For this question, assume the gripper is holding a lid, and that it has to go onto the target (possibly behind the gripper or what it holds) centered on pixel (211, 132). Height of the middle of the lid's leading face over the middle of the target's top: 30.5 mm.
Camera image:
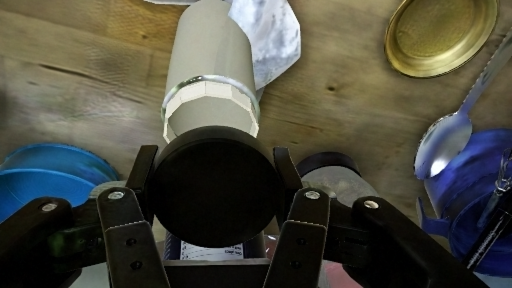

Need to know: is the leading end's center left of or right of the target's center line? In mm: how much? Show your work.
Leading end at (216, 180), target at (211, 132)
Gap along the axis ≈ 30.5 mm
Pushed straight on, it lands at (215, 132)
Its miss has a component of 4.3 px right
Scale that way ≈ 2.13 px/mm
Offset = 4.3 / 2.13 = 2.0 mm
=> 2.0 mm right

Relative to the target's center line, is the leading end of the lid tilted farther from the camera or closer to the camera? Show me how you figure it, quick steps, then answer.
If it were straight, the lid would be seen about 48° from end-on
It's seen about 30° from end-on
Its tail end leans 48 - 30 = 18° closer to the camera, so its leading end points farther from the camera
=> Farther

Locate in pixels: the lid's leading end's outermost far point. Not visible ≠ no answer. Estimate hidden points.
(216, 230)

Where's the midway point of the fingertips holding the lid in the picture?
(216, 163)

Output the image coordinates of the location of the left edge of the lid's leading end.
(153, 181)

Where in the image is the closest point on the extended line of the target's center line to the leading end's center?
(211, 180)

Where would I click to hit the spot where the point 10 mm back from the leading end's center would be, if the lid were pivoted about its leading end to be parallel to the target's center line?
(216, 199)
